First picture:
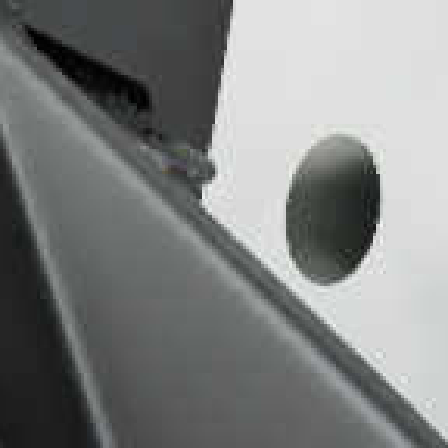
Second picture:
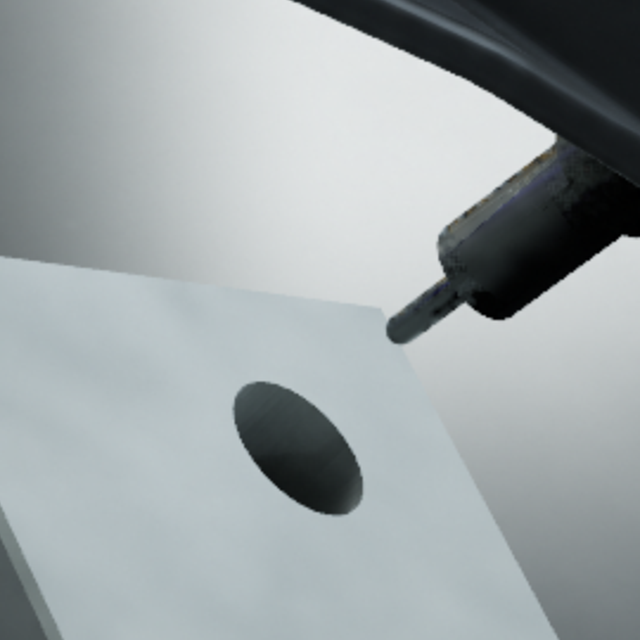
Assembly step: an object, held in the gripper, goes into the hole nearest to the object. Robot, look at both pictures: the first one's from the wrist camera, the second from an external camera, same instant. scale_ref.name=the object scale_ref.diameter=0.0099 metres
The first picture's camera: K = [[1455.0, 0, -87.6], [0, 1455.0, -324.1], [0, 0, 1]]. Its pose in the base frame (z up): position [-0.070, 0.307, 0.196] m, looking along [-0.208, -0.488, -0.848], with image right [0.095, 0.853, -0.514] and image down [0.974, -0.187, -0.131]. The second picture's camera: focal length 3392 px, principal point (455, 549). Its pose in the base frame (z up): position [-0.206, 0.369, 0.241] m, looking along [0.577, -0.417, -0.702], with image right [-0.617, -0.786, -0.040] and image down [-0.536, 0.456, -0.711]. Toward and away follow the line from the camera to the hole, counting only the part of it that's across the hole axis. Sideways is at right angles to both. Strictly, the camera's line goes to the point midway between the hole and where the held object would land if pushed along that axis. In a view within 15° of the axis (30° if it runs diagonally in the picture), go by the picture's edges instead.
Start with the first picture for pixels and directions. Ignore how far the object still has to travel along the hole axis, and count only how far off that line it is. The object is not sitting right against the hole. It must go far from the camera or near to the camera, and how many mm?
Far from the camera, by 1.5 mm.
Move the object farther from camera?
Yes
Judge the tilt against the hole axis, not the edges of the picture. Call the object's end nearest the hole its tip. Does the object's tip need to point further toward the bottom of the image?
No
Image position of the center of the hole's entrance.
(331, 207)
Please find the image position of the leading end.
(213, 175)
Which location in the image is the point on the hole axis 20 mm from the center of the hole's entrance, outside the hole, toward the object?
(127, 142)
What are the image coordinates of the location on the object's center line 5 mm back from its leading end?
(163, 150)
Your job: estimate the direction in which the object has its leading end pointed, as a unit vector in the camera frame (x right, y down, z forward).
[0.85, 0.48, 0.24]
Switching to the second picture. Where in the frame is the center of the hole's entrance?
(299, 448)
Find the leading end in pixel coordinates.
(390, 337)
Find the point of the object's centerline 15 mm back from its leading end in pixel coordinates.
(533, 230)
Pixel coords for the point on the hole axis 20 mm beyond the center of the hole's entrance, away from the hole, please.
(472, 283)
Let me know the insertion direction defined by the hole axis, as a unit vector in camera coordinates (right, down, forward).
[-0.65, 0.58, 0.50]
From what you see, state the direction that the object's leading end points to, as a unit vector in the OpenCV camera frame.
[-0.68, 0.47, 0.56]
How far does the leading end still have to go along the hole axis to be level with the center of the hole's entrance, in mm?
12.6 mm
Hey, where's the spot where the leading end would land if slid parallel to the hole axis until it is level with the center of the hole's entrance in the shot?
(282, 440)
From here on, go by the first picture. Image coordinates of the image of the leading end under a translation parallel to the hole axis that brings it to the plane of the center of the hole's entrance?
(341, 216)
